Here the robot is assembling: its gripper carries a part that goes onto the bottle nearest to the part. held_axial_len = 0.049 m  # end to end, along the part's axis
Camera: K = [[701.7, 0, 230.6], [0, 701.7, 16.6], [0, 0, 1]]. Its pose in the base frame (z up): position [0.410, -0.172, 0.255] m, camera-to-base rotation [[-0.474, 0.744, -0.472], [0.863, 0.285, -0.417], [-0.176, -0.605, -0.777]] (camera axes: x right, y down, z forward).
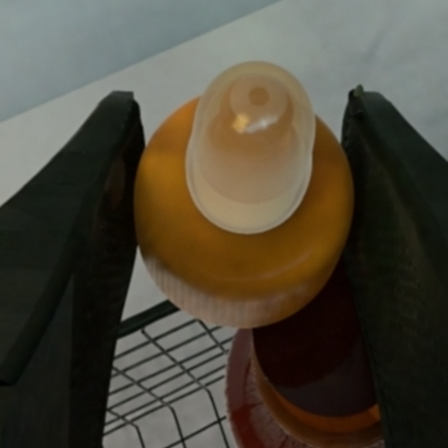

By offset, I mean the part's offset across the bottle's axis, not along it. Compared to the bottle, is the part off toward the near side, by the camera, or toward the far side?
Toward the far side, 17.1 mm.

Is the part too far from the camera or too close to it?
Too far from the camera, by 17.1 mm.

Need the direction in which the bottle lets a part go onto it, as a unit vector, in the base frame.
[0.00, 0.00, -1.00]

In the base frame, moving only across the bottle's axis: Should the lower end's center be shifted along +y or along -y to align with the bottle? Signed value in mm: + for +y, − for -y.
17.4

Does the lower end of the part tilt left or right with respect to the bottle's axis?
Left

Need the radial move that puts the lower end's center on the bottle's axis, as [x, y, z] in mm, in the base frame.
[6.5, 17.4, 0.0]

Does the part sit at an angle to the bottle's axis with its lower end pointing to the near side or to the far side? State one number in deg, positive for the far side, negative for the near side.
9

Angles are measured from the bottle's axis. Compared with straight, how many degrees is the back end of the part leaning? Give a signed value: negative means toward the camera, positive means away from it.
-9°
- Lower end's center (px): [239, 217]
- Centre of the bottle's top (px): [329, 328]
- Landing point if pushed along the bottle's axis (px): [251, 244]
